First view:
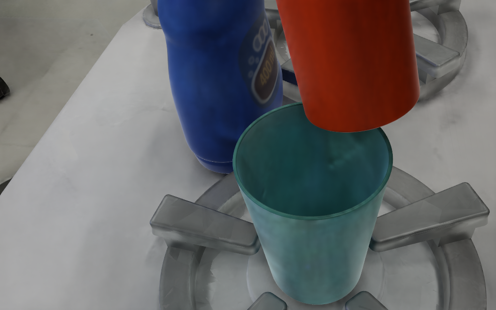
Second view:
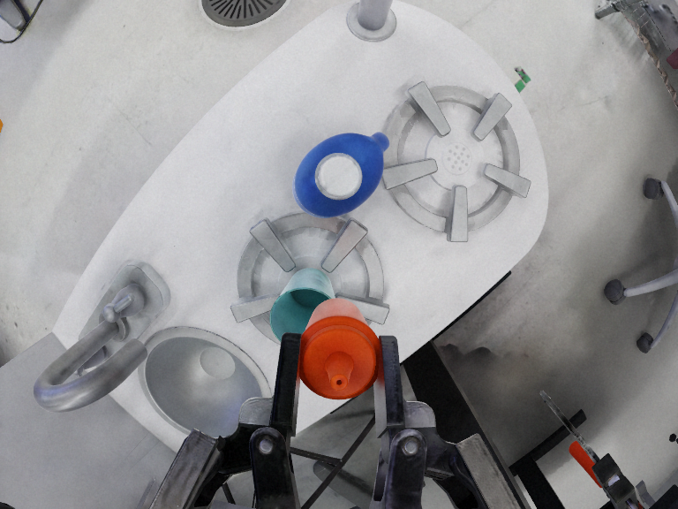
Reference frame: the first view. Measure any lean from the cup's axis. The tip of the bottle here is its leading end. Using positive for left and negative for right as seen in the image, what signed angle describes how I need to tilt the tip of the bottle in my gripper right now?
11.2°
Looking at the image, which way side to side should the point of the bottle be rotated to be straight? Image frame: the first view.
Left
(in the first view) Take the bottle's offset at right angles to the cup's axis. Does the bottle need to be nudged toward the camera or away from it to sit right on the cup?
Toward it
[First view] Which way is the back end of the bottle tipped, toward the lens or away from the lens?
Away from the lens
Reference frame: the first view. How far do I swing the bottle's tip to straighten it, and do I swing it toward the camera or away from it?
12.3°, away from the camera
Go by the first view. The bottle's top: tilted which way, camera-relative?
Away from the camera.
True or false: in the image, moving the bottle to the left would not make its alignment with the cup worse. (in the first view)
True
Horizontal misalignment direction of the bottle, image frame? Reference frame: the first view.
right
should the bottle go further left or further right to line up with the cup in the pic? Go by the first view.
further left
